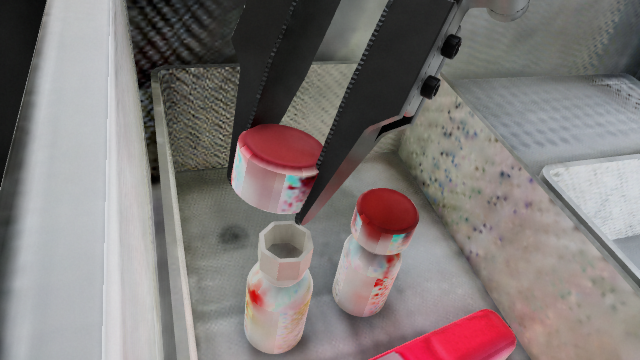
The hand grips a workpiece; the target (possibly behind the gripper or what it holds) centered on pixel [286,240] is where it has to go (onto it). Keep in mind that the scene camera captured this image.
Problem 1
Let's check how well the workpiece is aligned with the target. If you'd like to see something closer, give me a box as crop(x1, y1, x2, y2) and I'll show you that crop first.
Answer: crop(140, 90, 380, 330)
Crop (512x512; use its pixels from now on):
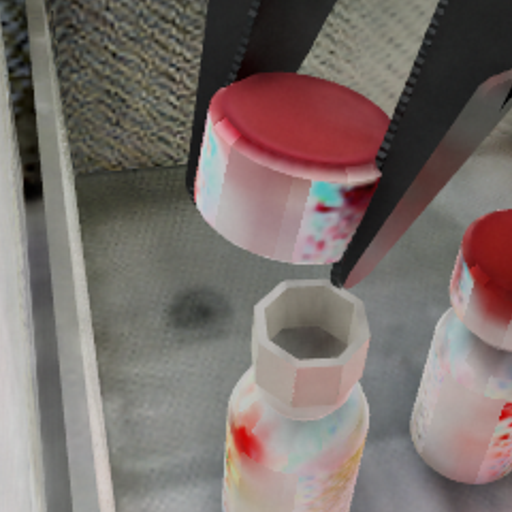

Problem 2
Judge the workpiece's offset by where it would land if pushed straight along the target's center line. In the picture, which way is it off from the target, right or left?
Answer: left

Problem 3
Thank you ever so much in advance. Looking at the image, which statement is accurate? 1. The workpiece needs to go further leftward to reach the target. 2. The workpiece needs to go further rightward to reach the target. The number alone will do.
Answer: 2

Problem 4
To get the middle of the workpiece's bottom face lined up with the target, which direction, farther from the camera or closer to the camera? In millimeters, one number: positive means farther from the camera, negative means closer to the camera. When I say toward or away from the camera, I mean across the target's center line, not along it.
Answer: 8.4

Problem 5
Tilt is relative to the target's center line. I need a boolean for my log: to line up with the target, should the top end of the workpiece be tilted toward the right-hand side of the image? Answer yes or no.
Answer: no

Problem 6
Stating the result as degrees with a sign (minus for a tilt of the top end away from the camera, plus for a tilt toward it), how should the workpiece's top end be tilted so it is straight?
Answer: +9.8°

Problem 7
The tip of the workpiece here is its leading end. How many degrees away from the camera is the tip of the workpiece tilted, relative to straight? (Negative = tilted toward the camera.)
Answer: -9.8°

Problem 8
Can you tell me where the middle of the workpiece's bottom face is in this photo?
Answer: (287, 207)

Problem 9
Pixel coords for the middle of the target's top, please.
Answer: (311, 321)

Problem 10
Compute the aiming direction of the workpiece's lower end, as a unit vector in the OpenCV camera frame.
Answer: [-0.26, 0.81, 0.52]

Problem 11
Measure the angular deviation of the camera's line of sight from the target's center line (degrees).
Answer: 39.7°

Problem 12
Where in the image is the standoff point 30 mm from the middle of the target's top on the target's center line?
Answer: (333, 172)

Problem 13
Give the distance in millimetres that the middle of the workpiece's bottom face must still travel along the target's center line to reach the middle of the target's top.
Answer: 30.8 mm

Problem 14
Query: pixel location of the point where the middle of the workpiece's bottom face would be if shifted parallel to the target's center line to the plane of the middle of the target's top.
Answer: (270, 362)
